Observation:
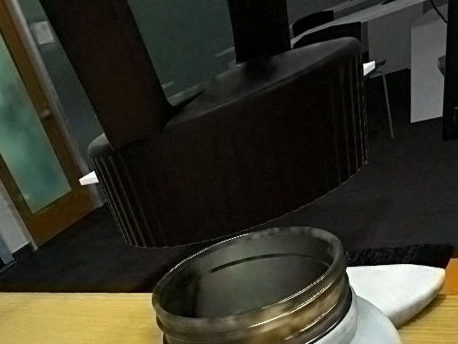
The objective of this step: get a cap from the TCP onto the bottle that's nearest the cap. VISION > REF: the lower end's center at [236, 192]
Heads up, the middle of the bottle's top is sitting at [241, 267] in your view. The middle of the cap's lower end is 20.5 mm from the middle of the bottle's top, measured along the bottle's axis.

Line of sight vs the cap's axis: 76°
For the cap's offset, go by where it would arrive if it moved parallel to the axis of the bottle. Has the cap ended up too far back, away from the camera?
Yes
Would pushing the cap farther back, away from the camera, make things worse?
Yes
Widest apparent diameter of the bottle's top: 200 px
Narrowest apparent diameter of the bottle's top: 78 px
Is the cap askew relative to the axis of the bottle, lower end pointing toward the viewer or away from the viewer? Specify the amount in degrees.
1° toward
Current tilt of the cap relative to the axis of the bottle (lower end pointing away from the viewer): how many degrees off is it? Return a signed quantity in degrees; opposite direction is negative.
-1
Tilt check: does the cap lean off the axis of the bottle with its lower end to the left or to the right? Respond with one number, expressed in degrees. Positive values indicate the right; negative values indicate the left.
1
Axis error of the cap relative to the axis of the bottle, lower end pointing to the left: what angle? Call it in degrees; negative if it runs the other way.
-1
